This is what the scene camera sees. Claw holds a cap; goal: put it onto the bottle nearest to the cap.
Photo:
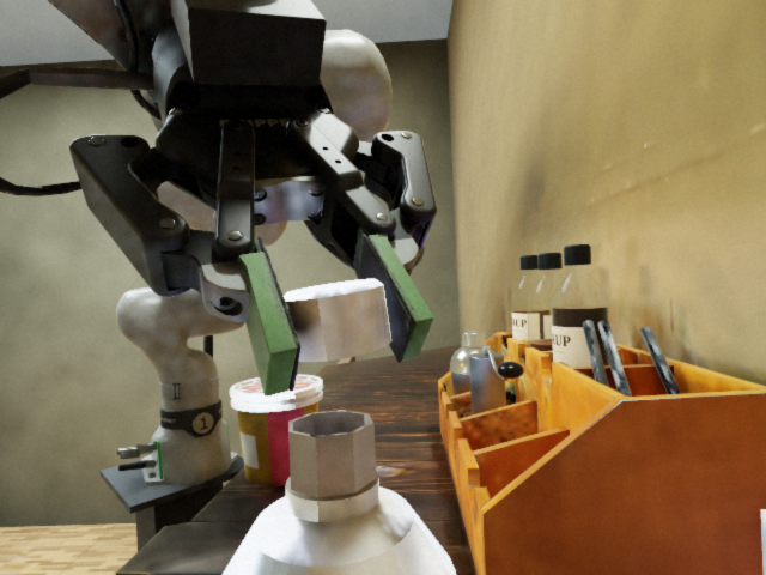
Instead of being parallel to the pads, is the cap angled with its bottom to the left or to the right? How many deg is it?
0°

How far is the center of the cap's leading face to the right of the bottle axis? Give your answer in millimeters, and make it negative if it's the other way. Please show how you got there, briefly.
Bottom at (341, 347), bottle at (330, 421)
Gap along the axis ≈ 22.1 mm
Pushed straight on, it lands at (344, 415)
Its miss has a component of 14.0 px to the right
Scale that way ≈ 3.16 px/mm
Offset = 14.0 / 3.16 = 4.4 mm
=> 4.4

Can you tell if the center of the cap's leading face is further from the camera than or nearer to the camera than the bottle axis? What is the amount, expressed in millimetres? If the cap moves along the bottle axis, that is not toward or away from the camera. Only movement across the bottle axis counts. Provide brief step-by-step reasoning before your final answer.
Bottom at (341, 347), bottle at (330, 421)
Gap along the axis ≈ 22.1 mm
Pushed straight on, it lands at (344, 415)
Its miss has a component of 4.9 px further from the camera
Scale that way ≈ 0.92 px/mm
Offset = 4.9 / 0.92 = 5.3 mm
=> 5.3 mm further

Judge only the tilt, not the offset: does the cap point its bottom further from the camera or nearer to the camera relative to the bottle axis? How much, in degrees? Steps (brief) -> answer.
If it were straight, the cap would be seen about 82° from end-on
It's seen about 79° from end-on
Its rear end leans 82 - 79 = 3° nearer to the camera, so its bottom points further from the camera
=> 3° further
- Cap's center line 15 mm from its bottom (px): (334, 302)
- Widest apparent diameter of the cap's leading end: 102 px
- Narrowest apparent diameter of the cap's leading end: 20 px
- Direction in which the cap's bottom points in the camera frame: [0.15, 0.99, 0.08]
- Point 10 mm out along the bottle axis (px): (329, 389)
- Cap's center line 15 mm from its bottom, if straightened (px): (339, 301)
